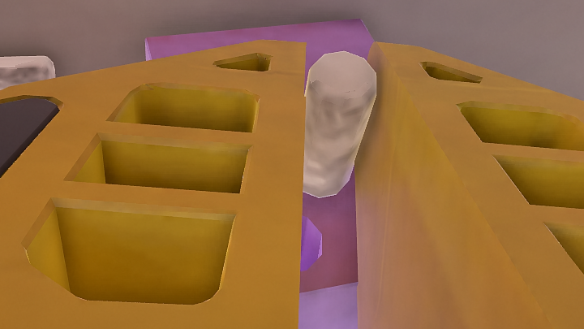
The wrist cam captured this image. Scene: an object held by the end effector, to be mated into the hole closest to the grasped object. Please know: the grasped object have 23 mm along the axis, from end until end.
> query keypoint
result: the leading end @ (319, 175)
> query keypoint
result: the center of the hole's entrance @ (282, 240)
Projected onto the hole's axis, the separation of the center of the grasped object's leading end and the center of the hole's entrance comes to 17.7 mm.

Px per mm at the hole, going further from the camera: 5.1
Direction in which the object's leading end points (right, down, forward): [-0.11, 0.51, 0.85]
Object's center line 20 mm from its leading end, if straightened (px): (339, 56)
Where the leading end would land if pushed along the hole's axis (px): (305, 257)

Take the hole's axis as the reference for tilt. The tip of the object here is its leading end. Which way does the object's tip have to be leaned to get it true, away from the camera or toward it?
Toward

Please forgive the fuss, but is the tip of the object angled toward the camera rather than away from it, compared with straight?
No

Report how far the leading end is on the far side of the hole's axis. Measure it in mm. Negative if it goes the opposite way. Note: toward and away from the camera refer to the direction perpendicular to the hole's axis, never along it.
-3

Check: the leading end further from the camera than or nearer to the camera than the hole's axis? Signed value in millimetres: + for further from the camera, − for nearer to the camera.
-3

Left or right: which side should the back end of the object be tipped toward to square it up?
Left
